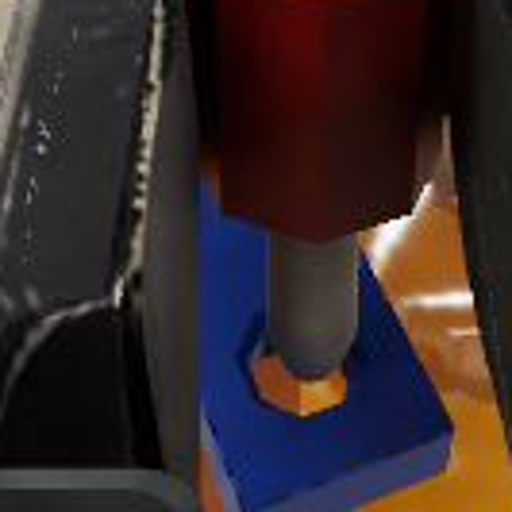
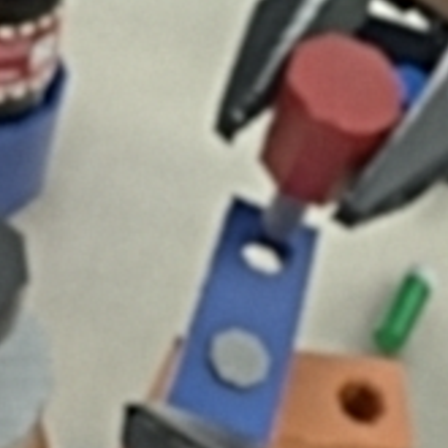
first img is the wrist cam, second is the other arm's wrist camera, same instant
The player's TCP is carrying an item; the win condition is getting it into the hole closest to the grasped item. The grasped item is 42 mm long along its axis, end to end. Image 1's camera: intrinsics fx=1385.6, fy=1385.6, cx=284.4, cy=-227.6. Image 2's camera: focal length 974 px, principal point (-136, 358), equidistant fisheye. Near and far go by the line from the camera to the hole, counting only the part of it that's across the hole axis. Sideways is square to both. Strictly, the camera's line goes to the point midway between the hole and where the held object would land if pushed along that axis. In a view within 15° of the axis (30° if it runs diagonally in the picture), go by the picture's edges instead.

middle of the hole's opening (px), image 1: (302, 357)
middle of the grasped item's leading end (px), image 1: (310, 363)
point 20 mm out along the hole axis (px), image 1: (313, 202)
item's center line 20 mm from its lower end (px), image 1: (314, 169)
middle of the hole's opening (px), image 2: (267, 248)
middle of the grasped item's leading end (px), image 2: (276, 231)
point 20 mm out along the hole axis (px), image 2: (305, 174)
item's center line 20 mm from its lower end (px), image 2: (307, 167)
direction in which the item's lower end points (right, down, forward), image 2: [0.11, 0.39, 0.91]
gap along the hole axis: 2.7 mm
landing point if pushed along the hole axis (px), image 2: (272, 240)
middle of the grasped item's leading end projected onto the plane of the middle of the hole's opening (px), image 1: (308, 382)
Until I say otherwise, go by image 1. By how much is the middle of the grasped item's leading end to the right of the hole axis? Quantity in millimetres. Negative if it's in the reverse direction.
+0.6
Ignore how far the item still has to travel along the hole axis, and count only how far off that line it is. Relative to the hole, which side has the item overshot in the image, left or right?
Right
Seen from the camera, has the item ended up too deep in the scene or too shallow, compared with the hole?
Too shallow
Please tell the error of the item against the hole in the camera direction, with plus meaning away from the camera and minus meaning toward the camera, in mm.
-2.1 mm
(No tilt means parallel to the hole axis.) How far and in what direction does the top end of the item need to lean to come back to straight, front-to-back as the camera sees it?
9.1° toward the camera
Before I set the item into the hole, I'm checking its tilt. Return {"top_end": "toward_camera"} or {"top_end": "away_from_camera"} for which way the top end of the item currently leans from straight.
{"top_end": "away_from_camera"}
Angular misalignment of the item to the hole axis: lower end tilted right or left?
right
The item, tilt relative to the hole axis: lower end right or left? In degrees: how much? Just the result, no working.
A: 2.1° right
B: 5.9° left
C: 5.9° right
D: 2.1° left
A
